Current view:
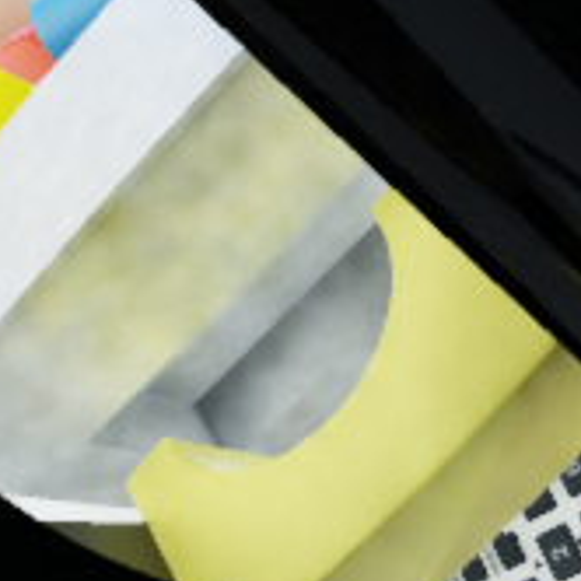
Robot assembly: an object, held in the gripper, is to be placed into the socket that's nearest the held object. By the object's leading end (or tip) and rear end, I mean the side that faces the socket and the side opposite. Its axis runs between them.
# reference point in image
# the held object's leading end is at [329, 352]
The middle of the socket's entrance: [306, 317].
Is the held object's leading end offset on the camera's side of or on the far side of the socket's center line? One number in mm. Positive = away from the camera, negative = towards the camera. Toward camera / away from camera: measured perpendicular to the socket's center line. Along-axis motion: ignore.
-0.1
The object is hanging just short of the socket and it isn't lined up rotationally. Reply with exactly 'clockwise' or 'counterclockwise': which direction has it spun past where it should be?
counterclockwise
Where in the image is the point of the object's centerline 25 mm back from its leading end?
[434, 493]
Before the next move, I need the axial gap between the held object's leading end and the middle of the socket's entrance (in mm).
6.5 mm
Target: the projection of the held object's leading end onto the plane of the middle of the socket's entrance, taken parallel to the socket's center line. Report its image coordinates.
[305, 318]
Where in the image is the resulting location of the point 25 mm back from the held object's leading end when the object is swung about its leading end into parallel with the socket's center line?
[439, 498]
